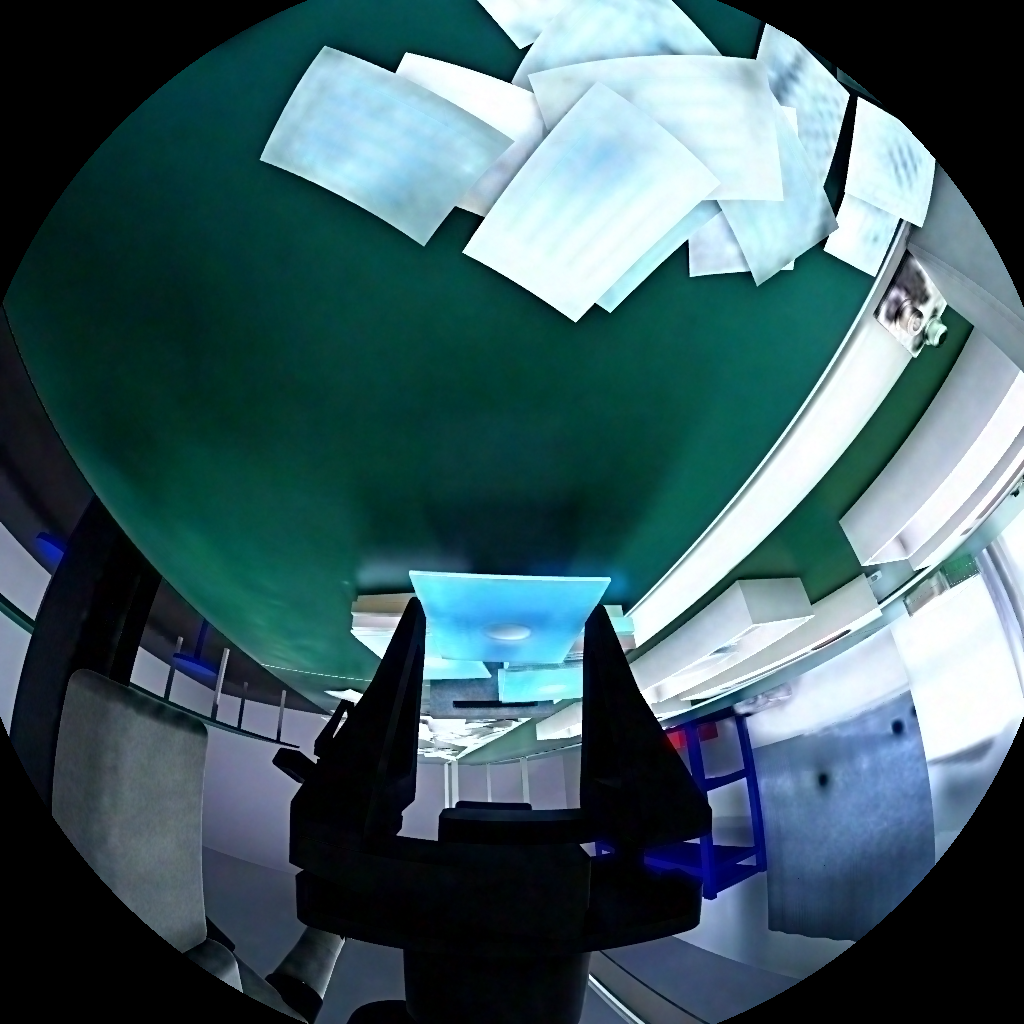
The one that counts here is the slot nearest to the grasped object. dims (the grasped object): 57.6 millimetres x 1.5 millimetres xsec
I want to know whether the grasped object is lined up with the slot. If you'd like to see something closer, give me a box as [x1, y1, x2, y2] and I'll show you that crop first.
[430, 550, 620, 740]
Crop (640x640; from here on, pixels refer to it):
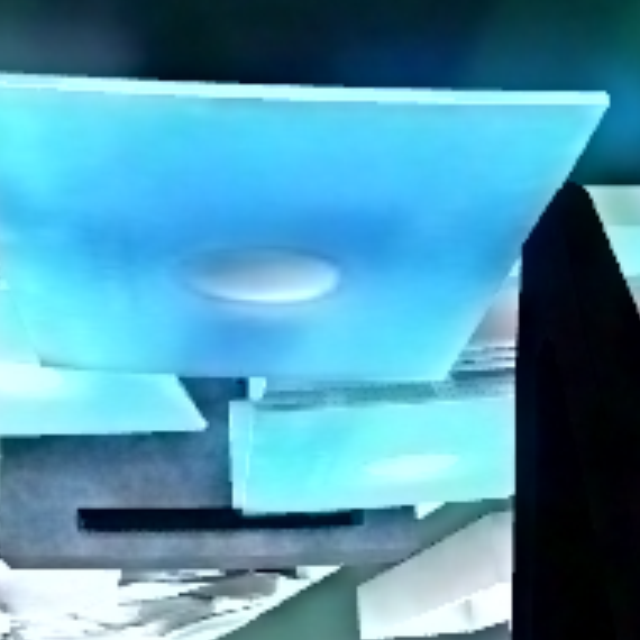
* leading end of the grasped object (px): (243,373)
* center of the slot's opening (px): (220,519)
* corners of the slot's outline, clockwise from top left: (76,507), (362,501), (363,525), (76,531)
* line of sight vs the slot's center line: 10.5°
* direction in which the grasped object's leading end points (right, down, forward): [-0.05, 0.62, 0.79]
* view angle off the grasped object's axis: 15.7°
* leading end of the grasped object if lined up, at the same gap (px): (253,395)
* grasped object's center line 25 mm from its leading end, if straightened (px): (255,317)

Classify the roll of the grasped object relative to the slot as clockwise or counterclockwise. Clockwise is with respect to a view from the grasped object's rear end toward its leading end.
clockwise

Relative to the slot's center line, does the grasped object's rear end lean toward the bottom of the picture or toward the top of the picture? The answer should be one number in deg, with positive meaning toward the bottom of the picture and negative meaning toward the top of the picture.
1.0

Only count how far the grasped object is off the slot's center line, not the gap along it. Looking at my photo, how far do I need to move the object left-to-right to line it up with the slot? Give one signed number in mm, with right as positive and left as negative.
+1.5 mm

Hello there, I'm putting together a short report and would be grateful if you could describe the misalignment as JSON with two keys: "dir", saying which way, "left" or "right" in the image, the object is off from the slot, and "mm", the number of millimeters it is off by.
{"dir": "left", "mm": 1.5}

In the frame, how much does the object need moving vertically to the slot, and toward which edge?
3.2 mm, toward the bottom edge

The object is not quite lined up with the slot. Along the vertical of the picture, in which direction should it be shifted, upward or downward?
Downward

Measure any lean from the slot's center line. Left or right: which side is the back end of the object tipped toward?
Left

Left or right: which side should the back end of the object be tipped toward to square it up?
Right
